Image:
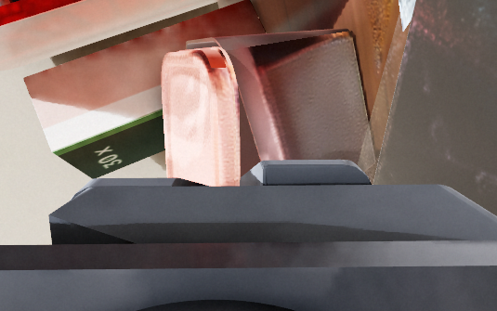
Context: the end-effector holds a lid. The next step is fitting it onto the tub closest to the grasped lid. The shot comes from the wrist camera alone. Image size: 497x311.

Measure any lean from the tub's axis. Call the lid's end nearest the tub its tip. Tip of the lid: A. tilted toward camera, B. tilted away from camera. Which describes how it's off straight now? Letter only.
B
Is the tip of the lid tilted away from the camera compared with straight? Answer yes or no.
yes
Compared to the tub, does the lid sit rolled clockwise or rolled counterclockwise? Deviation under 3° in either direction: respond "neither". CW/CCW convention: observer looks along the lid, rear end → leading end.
neither
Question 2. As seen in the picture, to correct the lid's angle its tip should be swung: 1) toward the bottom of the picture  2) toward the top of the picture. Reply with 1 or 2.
2
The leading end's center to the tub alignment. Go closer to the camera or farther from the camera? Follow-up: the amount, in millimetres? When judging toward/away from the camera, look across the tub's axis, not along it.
Can't tell exactly from this view: probably between 1.0 mm farther and 14.0 mm farther. A closer look or another angle would help.
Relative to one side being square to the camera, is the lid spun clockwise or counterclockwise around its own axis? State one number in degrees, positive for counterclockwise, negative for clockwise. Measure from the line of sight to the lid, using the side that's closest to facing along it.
-15
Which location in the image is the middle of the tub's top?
[228, 132]
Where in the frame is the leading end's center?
[201, 158]
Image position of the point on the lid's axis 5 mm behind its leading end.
[191, 159]
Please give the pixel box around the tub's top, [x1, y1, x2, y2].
[181, 34, 290, 254]
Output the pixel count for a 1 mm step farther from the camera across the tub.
0.3
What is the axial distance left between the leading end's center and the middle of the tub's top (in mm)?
18.7 mm
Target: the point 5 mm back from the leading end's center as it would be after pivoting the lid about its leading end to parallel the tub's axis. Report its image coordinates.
[192, 162]
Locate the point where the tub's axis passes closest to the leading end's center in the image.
[194, 145]
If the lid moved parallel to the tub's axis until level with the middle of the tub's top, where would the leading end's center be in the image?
[235, 144]
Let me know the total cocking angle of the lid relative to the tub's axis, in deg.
18°
